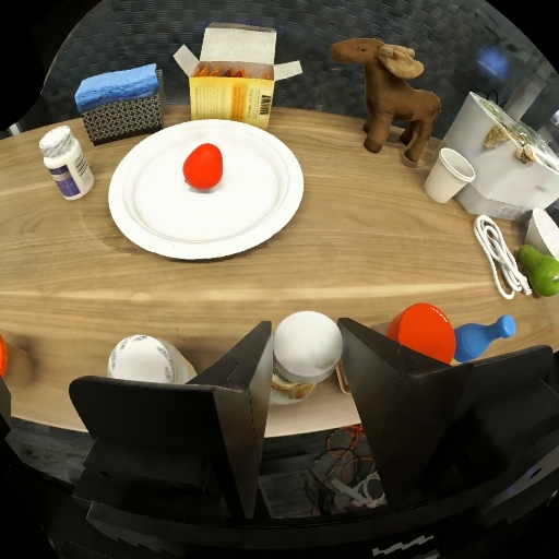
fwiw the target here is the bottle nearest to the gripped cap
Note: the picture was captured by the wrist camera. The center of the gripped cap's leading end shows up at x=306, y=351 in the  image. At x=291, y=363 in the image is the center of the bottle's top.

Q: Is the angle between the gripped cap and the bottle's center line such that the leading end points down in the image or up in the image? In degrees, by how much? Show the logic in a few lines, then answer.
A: Leading end at x=306, y=351
10 mm back along its center line: x=307, y=342
If it were straight, that would be at x=312, y=346
The difference has a component of 4.0 px up in the image
At about 2.63 px/mm, that's 4.0 / 2.63 = 1.5 mm
Its tail end leans asin(1.5 / 10) = 9° that way, so its leading end points down in the image
Answer: Down, 9°

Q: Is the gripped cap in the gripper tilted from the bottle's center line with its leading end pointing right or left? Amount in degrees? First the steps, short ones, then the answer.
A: Leading end at x=306, y=351
10 mm back along its center line: x=307, y=342
If it were straight, that would be at x=312, y=346
The difference has a component of 4.5 px left
At about 2.62 px/mm, that's 4.5 / 2.62 = 1.7 mm
Its tail end leans asin(1.7 / 10) = 10° that way, so its leading end points right
Answer: Right, 10°
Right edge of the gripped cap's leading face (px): x=339, y=350
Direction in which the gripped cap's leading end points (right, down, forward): [0.02, 0.56, 0.83]

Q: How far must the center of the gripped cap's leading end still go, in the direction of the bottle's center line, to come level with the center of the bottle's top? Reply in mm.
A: Hard to tell from nearly end-on: about 25 to 41 mm. A side view would help.
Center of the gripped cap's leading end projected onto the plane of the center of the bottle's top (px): x=291, y=363
